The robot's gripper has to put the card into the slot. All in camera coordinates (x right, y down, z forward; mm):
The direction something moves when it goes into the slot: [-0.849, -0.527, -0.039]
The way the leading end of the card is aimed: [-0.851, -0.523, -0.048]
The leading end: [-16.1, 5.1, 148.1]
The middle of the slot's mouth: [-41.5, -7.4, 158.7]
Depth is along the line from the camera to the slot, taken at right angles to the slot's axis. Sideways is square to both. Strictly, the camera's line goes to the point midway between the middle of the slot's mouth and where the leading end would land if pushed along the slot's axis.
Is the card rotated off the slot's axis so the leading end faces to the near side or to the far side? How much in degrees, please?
0.5° to the near side
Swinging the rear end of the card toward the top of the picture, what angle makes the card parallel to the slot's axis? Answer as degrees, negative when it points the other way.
-0.3
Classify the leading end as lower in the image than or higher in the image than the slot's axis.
higher
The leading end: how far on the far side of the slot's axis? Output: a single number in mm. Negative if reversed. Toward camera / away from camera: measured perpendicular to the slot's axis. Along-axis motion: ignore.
-11.9
